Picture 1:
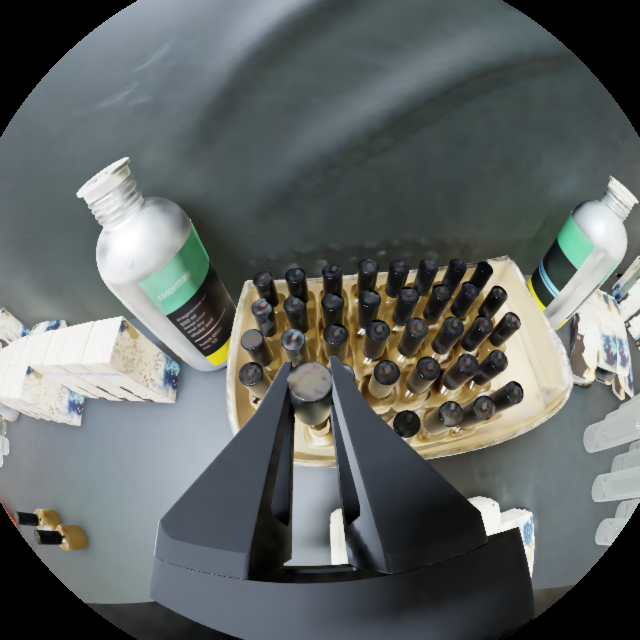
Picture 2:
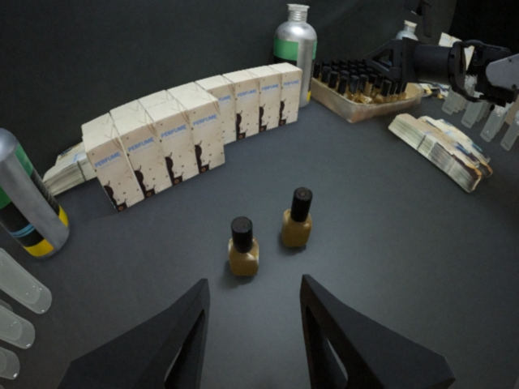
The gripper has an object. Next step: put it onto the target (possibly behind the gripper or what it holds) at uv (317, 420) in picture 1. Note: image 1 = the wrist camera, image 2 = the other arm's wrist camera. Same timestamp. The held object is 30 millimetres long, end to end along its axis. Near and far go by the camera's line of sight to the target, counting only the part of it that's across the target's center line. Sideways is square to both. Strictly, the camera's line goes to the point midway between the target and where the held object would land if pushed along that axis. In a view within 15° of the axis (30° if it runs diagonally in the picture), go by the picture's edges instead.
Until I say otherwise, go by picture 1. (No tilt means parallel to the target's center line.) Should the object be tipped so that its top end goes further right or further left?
left
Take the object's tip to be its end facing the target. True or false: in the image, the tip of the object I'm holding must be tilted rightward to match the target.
True
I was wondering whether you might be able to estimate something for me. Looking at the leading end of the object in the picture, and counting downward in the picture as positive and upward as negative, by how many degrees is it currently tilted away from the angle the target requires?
+6°
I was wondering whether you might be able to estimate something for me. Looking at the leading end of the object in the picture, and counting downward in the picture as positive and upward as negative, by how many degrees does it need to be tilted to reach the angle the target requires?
-6°
